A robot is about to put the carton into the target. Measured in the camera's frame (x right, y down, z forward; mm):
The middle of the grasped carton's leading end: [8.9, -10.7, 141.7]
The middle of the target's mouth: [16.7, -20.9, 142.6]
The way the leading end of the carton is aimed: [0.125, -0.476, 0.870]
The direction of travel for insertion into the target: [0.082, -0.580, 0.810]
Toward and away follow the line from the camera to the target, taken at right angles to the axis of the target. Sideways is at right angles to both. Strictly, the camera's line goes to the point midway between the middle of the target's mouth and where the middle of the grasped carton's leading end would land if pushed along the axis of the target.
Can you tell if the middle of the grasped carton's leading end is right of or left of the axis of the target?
left
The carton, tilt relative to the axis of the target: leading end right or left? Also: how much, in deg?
right, 2 degrees
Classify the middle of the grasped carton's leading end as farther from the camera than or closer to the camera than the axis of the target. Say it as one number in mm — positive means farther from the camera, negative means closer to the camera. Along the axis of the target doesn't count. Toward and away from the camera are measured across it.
7.4
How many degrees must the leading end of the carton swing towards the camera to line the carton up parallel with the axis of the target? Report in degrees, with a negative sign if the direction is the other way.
7
